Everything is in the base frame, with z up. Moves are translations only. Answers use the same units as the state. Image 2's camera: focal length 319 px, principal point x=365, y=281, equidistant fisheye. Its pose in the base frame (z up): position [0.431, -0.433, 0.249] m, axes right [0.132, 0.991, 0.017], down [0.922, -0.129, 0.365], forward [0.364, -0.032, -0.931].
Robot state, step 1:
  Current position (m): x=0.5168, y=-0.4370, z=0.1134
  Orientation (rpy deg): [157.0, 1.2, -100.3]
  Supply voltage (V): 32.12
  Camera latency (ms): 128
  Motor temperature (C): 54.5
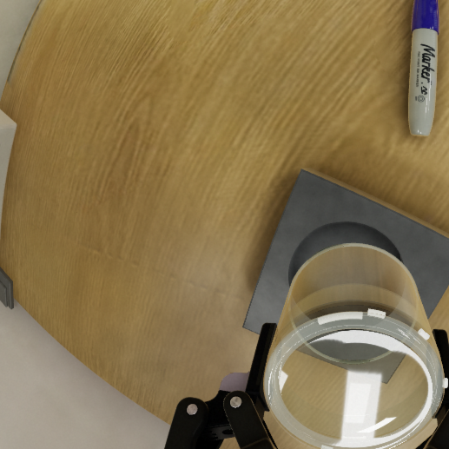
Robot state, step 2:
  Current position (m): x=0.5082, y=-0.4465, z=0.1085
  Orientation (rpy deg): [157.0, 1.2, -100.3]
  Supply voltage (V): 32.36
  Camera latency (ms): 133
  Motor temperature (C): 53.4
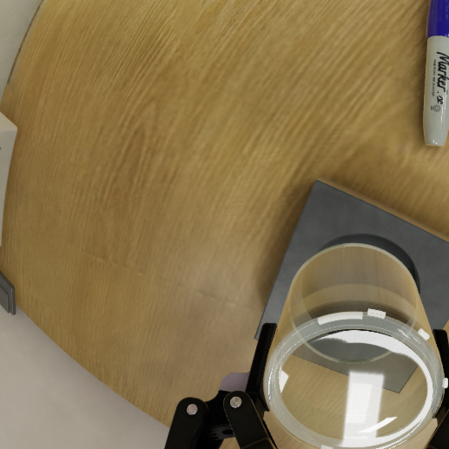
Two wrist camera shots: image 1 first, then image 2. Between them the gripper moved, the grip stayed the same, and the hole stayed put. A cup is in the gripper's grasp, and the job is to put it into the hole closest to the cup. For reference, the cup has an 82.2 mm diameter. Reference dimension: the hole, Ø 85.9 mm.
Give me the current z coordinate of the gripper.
0.1085

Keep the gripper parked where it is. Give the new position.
x=0.5082, y=-0.4465, z=0.1085

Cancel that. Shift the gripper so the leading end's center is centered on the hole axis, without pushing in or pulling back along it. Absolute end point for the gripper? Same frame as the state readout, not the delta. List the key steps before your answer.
Now at x=0.5082, y=-0.4465, z=0.1085
Move by x=0.0044, y=0.0043, z=0.0000
x: 0.5082 + 0.0044 = 0.5126
y: -0.4465 + 0.0043 = -0.4422
z: 0.1085 + 0.0000 = 0.1085
=> x=0.5126, y=-0.4422, z=0.1085

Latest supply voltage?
32.36 V
